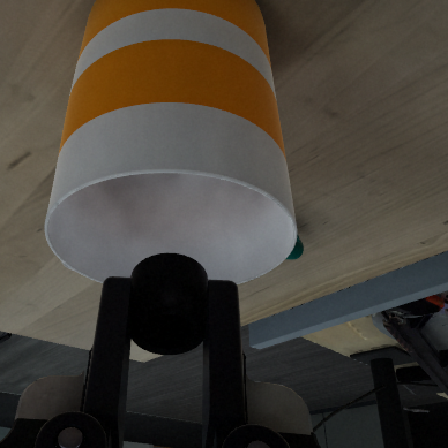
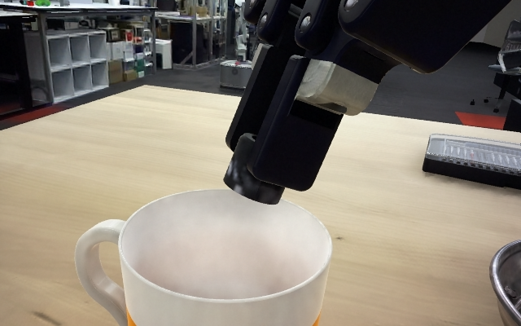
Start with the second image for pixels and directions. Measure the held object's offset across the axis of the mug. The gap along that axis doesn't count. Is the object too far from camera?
Yes
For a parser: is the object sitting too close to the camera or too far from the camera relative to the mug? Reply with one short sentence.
It is too far from the camera.
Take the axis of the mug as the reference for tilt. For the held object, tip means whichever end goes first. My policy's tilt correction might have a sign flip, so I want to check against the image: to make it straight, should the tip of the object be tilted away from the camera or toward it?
The tip should be tilted away from the camera.
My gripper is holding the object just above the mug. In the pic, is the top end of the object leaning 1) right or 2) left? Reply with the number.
1
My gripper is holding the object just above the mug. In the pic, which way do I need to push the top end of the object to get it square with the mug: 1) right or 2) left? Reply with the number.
2
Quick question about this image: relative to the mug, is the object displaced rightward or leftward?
It's displaced rightward.
